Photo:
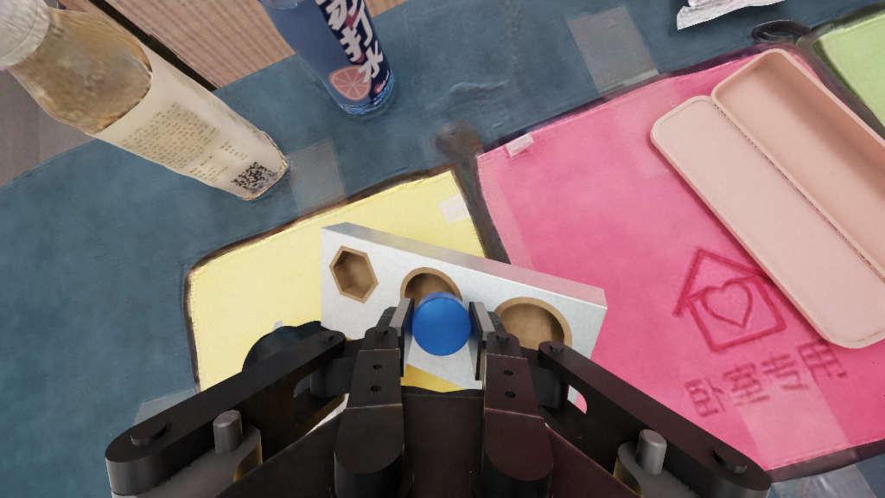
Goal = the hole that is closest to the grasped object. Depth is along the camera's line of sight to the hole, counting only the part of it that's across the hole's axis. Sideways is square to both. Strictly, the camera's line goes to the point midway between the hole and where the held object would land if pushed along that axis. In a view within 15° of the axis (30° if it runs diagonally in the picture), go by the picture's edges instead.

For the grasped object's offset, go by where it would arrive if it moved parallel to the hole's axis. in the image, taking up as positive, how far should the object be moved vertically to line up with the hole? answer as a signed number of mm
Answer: +11 mm

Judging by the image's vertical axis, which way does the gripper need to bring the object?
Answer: Up

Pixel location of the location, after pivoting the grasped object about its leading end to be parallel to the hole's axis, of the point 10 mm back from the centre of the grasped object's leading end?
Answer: (432, 327)

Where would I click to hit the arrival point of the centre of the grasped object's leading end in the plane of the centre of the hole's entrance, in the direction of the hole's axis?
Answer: (447, 311)

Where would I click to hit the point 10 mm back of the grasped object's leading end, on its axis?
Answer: (441, 323)

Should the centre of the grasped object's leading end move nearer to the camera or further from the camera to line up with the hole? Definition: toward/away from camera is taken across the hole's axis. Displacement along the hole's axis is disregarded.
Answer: further

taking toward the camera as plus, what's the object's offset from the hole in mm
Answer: +4 mm

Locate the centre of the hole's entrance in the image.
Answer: (430, 301)

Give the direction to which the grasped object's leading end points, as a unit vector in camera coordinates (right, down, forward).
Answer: [-0.01, 0.01, 1.00]

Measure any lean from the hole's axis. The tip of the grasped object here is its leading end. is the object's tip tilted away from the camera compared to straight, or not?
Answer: yes

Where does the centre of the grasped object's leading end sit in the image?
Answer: (441, 318)

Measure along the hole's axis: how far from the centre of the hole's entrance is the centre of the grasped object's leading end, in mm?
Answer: 9 mm

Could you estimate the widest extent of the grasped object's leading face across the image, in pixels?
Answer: 55

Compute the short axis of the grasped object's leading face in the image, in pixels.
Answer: 54
